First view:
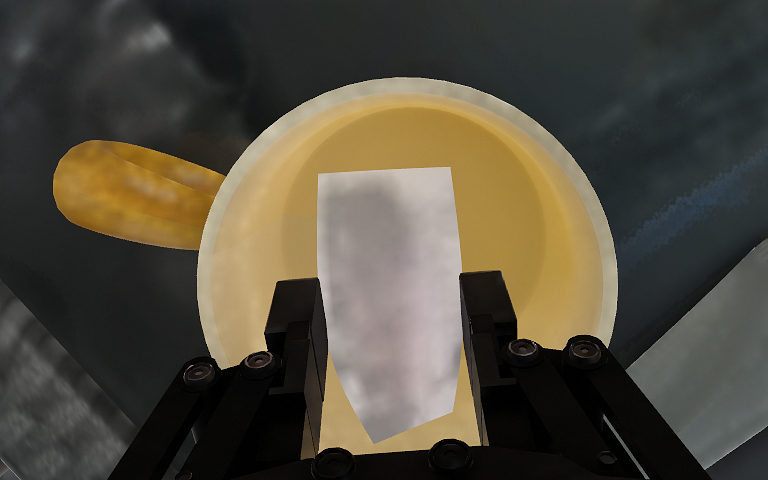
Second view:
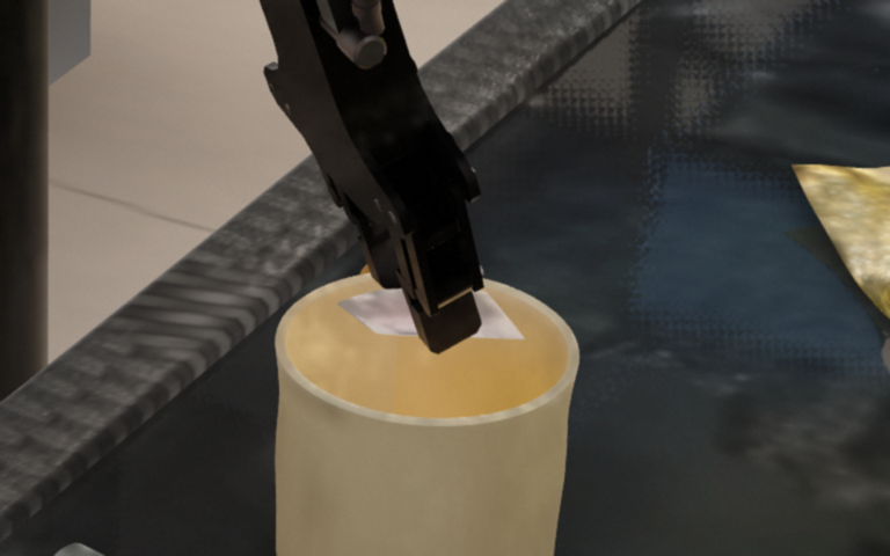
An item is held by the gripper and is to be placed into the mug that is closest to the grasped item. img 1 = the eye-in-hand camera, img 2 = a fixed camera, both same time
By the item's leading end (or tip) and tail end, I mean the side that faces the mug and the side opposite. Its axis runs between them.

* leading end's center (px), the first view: [391, 322]
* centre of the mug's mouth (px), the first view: [403, 293]
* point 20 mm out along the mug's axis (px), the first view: [399, 317]
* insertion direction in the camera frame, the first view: [0.06, -0.16, 0.98]
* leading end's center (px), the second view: [413, 318]
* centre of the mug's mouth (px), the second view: [427, 342]
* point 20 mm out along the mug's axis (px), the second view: [431, 285]
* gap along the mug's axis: 8.1 mm
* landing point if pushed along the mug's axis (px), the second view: [411, 341]
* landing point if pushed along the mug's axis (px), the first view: [393, 312]

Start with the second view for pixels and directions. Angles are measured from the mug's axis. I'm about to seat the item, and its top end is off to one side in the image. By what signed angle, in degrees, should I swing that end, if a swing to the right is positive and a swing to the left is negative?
-15°

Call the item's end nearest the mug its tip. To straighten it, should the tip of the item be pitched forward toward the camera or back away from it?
The tip should be pitched back away from the camera.

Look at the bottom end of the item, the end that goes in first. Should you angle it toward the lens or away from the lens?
away

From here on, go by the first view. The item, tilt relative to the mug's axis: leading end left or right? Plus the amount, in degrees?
left, 2°

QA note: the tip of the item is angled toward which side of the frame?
Left
